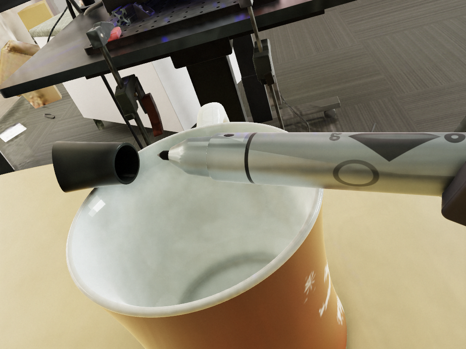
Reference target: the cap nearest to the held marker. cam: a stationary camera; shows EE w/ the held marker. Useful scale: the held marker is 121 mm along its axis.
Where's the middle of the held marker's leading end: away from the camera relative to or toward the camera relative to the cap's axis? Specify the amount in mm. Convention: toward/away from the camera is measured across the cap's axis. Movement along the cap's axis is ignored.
Toward, 9.0 mm
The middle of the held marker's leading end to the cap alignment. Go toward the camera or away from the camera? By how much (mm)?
Away, 9.0 mm
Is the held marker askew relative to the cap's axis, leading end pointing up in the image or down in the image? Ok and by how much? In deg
Up, 1 degree
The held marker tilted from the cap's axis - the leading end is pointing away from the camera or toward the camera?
Away
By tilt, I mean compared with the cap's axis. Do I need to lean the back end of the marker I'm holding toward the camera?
No.
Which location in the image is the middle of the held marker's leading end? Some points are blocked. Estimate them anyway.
(156, 154)
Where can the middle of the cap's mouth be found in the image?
(127, 163)
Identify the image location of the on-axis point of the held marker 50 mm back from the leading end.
(299, 159)
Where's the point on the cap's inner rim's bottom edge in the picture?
(126, 181)
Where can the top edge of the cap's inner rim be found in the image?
(127, 145)
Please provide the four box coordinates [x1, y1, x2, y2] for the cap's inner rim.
[114, 145, 138, 181]
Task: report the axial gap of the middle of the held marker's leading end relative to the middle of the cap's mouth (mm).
20.1 mm
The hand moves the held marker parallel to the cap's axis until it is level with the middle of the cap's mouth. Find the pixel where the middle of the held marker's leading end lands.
(110, 154)
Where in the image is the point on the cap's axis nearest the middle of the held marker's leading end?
(171, 164)
